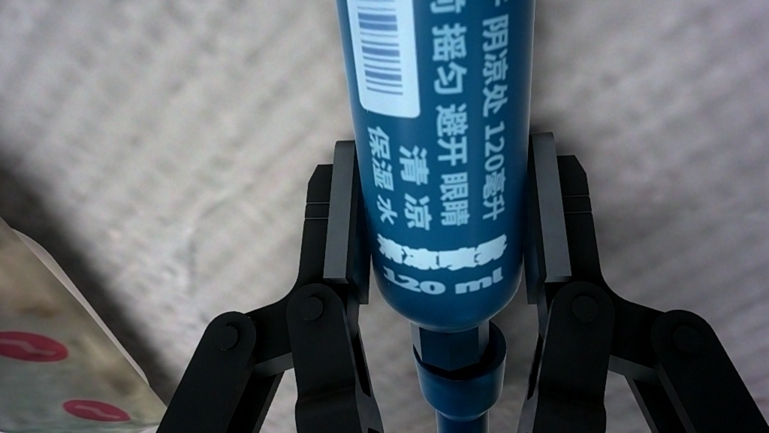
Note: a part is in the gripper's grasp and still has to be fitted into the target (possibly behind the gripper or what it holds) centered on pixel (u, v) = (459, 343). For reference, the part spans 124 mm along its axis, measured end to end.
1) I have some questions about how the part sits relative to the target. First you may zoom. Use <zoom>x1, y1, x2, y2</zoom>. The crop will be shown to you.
<zoom>200, 23, 610, 433</zoom>
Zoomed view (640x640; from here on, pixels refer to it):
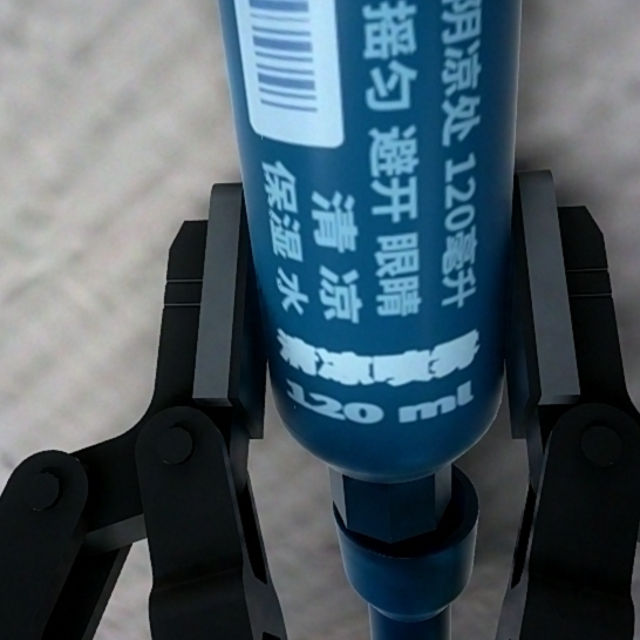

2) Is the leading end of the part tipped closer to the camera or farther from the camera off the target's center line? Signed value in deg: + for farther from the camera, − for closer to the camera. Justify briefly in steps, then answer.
If it were straight, the part would be seen about 44° from end-on
It's seen about 44° from end-on
Its back end leans 44 - 44 = 0°
=> 0

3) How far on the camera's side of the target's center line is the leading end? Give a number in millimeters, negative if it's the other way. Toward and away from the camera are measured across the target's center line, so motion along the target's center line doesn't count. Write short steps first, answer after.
Leading end at [391, 497], target at [404, 499]
Gap along the axis ≈ 3.0 mm
Pushed straight in, it lands at [391, 508]
Its miss has a component of 8.5 px closer to the camera
Scale that way ≈ 3.9 px/mm
Offset = 8.5 / 3.9 = 2.2 mm
=> +2.2

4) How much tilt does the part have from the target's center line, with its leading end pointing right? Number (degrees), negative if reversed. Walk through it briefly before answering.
Leading end at [391, 497]
50 mm back along its center line: [380, 272]
If it were straight, that would be at [377, 272]
The difference has a component of 2.4 px right
At about 6.38 px/mm, that's 2.4 / 6.38 = 0.4 mm
Its back end leans asin(0.4 / 50) = 0° that way
=> 0

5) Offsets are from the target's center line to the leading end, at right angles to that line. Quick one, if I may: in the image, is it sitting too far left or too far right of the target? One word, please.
left

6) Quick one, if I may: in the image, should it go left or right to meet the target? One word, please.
right

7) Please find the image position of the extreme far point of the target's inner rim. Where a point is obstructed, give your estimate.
[402, 456]

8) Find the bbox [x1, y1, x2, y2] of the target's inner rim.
[344, 456, 467, 547]

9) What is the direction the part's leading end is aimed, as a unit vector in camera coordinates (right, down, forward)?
[0.10, 0.83, 0.54]

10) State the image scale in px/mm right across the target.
5.2

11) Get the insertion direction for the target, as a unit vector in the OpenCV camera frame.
[0.11, 0.83, 0.54]

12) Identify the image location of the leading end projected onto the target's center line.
[404, 488]

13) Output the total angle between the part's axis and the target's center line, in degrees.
0°
